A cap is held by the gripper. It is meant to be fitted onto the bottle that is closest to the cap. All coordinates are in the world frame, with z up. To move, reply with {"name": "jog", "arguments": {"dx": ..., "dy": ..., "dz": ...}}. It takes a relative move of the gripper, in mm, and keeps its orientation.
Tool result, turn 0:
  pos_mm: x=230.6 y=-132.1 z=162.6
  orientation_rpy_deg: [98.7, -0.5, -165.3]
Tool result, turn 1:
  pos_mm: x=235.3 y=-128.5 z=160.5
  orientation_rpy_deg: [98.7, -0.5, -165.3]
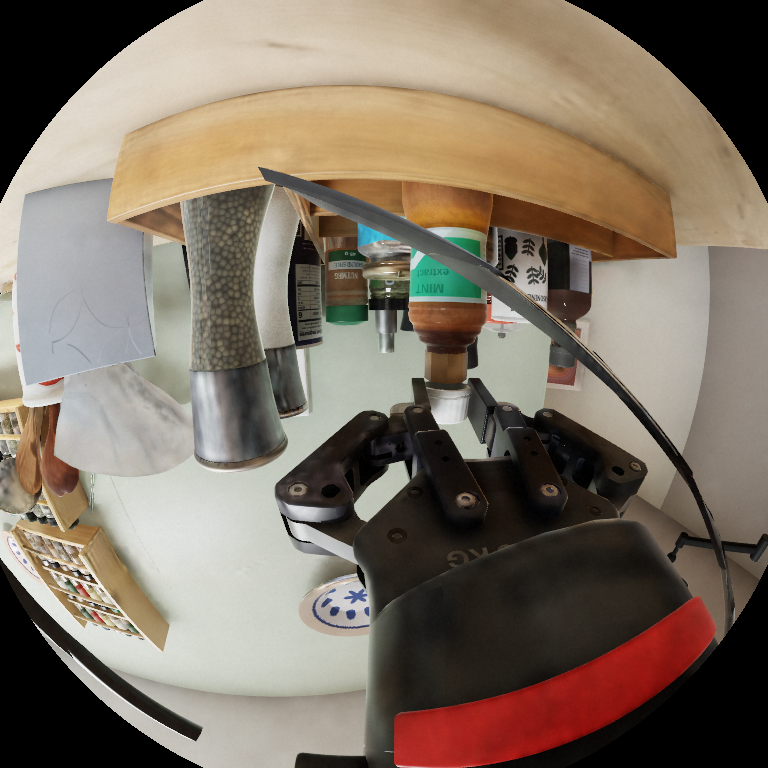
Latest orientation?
[98.7, -0.5, -165.3]
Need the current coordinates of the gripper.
x=235.3 y=-128.5 z=160.5
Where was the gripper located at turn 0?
x=230.6 y=-132.1 z=162.6
